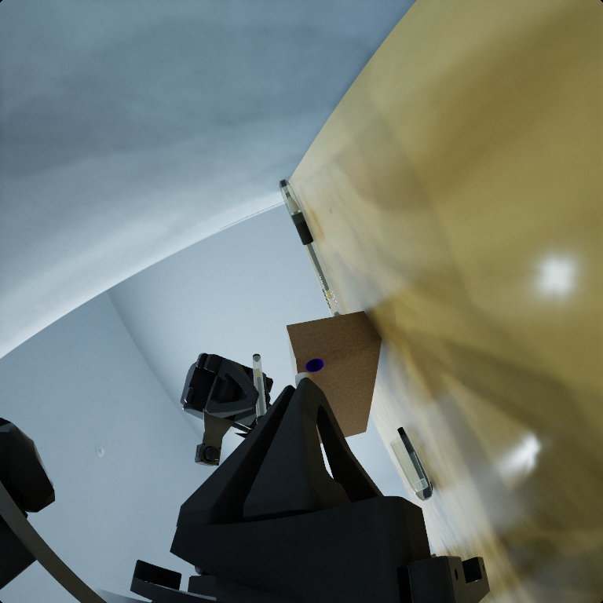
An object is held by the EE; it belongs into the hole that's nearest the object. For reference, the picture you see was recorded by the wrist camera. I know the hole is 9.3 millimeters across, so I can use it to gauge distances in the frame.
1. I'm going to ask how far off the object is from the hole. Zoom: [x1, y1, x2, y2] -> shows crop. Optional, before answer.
[250, 330, 350, 430]
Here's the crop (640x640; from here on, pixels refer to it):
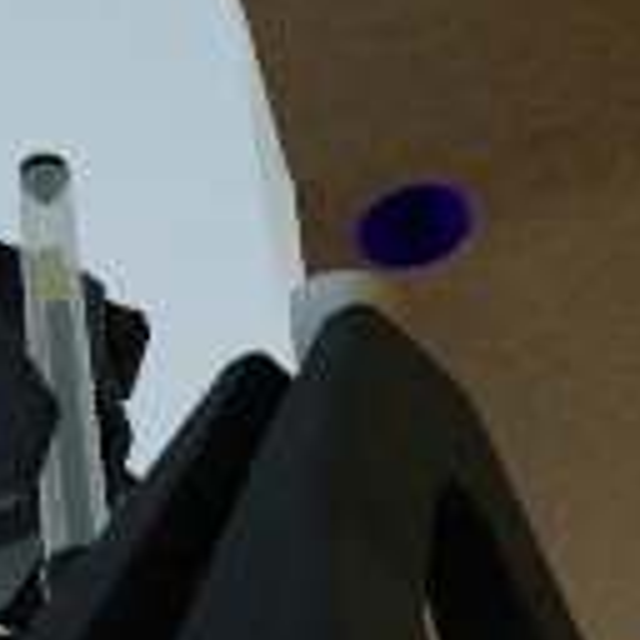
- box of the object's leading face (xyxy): [288, 270, 401, 335]
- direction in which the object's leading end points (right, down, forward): [-0.03, -0.64, 0.77]
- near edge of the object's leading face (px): [332, 271]
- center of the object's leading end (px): [344, 303]
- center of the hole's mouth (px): [414, 227]
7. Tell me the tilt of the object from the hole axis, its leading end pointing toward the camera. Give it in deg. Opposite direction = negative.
+4
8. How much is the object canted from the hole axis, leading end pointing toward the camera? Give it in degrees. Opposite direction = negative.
+4
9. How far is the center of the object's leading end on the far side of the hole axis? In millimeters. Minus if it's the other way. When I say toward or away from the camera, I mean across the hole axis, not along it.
+1
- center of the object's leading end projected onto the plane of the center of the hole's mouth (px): [332, 260]
